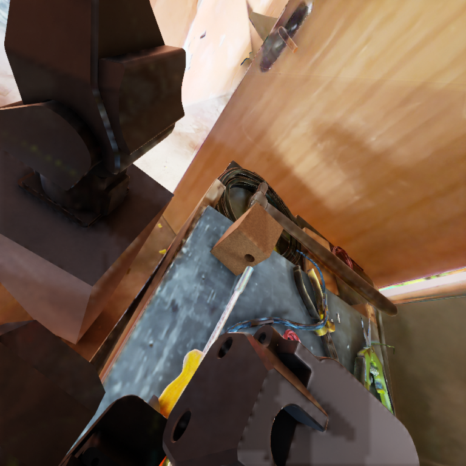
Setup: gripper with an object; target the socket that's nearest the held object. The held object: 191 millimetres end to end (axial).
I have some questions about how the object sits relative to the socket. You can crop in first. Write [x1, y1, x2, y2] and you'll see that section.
[210, 220, 310, 320]
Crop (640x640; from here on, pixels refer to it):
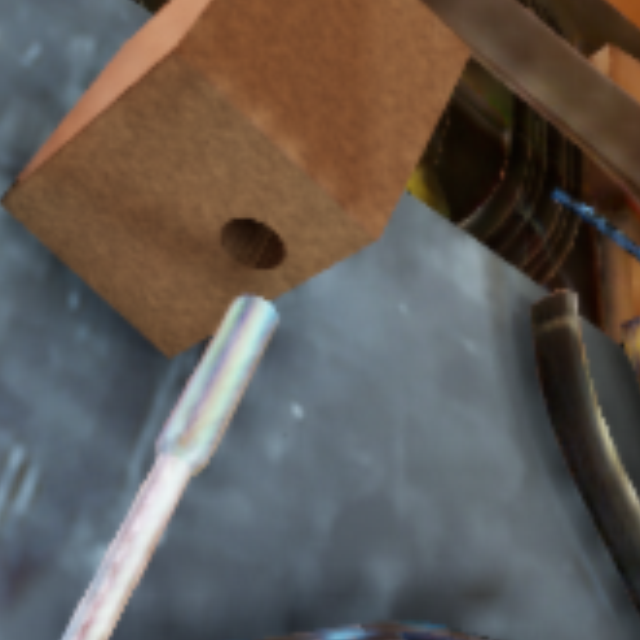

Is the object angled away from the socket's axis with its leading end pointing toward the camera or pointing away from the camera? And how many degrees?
0 deg

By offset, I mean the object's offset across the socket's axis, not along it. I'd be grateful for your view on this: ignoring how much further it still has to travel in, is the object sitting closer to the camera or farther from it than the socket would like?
farther

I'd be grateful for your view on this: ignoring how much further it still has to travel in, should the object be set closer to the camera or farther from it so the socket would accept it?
closer
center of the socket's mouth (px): (252, 244)
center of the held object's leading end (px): (256, 310)
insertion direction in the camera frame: [0.44, -0.58, 0.69]
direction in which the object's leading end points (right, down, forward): [0.44, -0.58, 0.68]
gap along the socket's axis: 7 mm
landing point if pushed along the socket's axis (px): (271, 282)
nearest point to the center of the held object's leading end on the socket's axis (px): (236, 272)
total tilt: 0 deg
